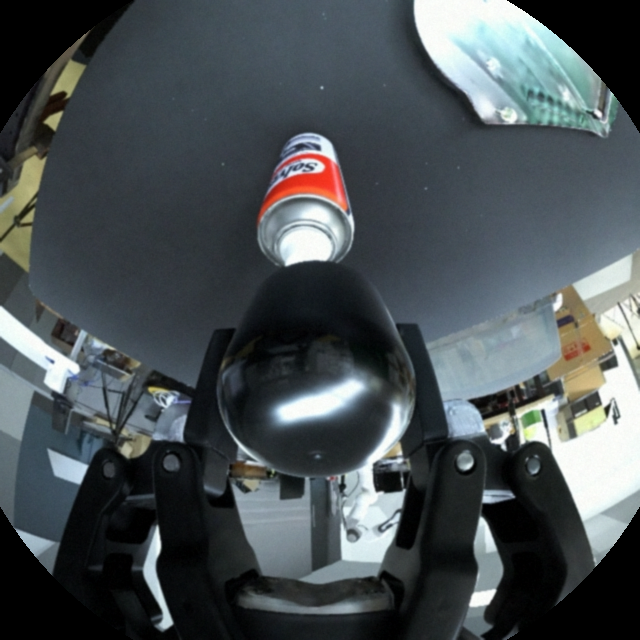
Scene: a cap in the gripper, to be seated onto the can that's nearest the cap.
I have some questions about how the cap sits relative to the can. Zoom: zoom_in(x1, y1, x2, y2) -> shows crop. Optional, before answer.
zoom_in(160, 190, 480, 510)
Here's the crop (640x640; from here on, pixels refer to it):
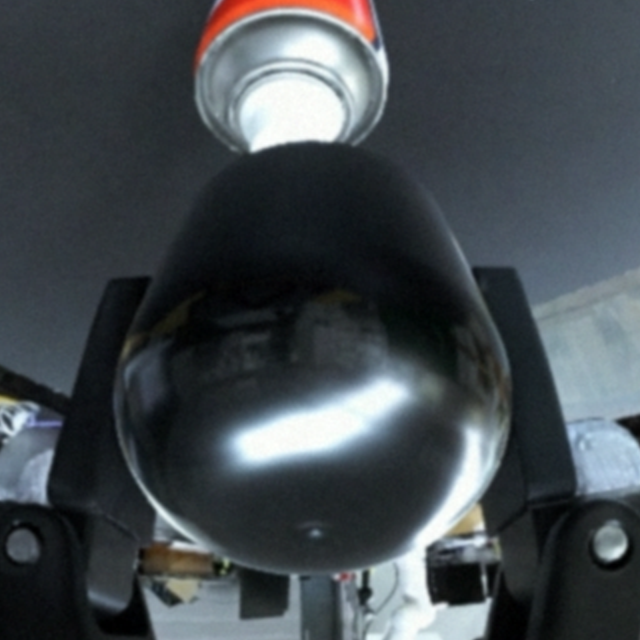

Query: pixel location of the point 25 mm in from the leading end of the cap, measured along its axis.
(313, 367)

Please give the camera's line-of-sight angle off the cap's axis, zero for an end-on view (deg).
31

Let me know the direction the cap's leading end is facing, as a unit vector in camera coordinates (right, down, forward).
[-0.01, -0.48, 0.88]

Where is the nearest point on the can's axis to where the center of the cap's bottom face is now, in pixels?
(284, 277)

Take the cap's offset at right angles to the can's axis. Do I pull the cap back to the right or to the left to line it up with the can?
left

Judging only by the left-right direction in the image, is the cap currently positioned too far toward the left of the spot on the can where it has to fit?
No

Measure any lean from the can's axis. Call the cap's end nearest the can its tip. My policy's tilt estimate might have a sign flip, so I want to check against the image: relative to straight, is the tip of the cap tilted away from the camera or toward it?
The tip is tilted away from the camera.

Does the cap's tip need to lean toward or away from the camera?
It needs to lean toward the camera.

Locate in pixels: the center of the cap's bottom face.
(313, 278)

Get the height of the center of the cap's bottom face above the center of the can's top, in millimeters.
33.7

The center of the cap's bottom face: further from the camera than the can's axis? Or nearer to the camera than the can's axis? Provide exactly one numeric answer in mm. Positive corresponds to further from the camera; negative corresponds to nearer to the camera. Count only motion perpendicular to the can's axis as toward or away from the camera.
0.5

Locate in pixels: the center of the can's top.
(287, 154)
